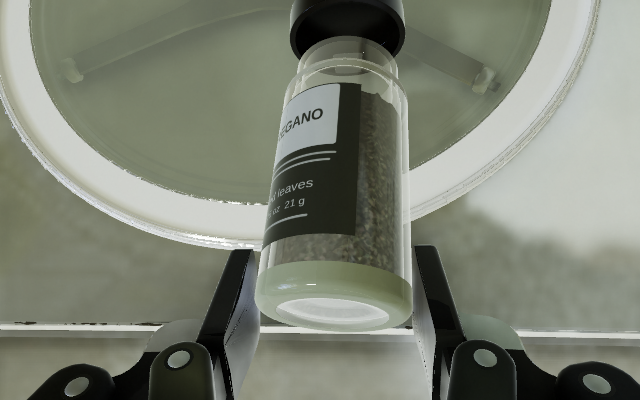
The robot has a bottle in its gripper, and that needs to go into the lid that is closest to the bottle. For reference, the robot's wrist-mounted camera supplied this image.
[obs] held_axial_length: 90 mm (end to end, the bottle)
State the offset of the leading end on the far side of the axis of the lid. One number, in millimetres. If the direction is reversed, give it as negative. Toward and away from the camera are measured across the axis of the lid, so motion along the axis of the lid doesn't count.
-0.5
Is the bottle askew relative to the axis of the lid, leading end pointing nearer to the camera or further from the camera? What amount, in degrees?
9° further
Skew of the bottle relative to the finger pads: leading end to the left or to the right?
right
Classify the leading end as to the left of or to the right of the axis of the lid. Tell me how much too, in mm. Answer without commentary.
0.3 mm left
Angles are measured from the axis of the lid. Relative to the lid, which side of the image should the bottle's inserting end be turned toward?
Left
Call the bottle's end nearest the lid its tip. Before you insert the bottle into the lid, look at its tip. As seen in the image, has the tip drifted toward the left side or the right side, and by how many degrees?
The right side, 4 degrees
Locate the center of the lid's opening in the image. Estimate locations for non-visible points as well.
[347, 41]
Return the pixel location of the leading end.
[347, 76]
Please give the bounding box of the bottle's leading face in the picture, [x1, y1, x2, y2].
[297, 35, 397, 109]
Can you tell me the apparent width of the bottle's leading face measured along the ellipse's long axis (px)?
100
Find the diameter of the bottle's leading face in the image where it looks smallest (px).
74
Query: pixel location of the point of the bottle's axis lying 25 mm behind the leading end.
[343, 129]
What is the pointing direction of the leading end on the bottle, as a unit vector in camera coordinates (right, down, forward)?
[0.08, -0.87, 0.48]
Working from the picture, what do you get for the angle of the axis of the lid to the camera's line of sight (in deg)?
50
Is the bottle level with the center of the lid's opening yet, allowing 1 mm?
no
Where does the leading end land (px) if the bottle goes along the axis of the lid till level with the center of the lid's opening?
[346, 40]
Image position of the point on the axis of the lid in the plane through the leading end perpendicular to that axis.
[348, 77]
